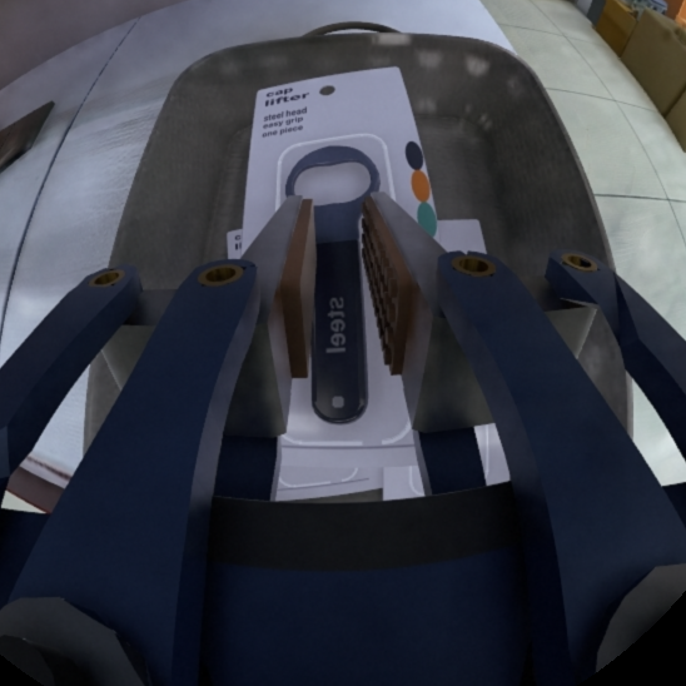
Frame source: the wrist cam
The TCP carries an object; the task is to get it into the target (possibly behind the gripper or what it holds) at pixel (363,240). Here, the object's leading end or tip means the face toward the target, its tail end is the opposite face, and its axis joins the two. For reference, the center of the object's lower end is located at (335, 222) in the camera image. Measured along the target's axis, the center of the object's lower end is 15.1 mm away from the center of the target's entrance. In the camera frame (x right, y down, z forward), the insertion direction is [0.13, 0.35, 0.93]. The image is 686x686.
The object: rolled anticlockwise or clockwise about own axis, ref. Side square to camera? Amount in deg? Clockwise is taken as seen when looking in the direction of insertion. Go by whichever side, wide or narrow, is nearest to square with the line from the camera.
16° clockwise

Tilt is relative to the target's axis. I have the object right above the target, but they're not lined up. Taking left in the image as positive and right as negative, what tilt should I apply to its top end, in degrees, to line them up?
-6°

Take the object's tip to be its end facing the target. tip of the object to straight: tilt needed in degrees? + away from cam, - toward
-2°

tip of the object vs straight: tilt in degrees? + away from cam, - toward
+2°
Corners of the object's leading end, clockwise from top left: (257, 91), (398, 67), (459, 460), (236, 460)
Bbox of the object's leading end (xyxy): [236, 67, 459, 460]
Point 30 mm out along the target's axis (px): (363, 198)
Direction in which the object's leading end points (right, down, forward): [0.24, 0.32, 0.92]
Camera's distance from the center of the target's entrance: 13.2 cm
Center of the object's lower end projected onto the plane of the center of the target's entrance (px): (338, 241)
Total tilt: 6°
